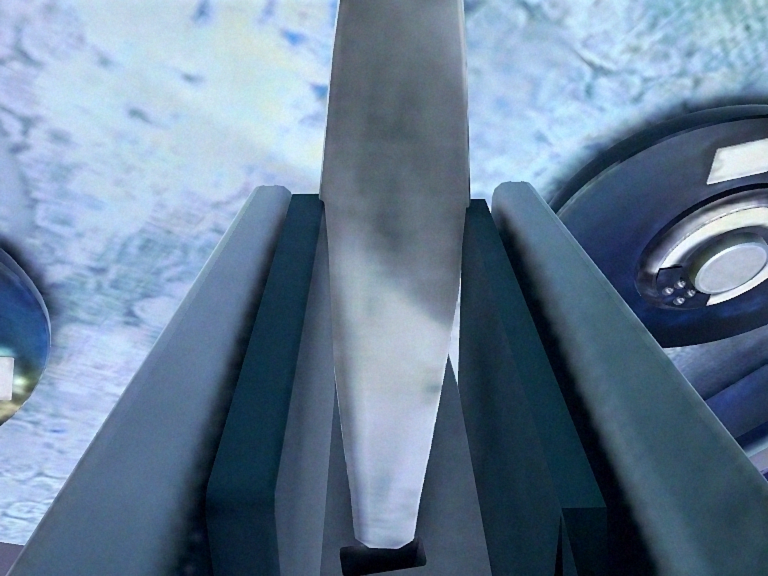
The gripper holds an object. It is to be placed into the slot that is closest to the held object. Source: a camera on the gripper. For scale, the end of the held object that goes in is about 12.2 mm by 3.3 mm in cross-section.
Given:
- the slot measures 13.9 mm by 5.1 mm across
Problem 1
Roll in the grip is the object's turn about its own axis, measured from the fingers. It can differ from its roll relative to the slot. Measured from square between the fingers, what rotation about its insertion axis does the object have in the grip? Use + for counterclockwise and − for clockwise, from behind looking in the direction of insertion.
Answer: -2.5°
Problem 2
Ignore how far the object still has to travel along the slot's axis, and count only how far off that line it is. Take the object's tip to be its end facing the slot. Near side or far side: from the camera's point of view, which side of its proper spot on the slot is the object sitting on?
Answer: Far side
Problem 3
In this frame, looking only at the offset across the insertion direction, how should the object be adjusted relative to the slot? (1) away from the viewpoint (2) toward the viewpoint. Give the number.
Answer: 2
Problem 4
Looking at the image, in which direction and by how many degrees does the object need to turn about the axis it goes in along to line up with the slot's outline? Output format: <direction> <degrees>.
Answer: counterclockwise 11.8
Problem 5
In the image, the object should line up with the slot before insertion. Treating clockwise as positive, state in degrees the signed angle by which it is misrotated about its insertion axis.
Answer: +11.8°
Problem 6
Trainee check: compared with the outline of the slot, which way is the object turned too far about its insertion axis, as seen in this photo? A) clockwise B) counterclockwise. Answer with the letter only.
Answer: A
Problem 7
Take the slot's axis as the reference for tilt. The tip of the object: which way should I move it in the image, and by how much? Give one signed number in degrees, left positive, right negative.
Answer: 3.2°
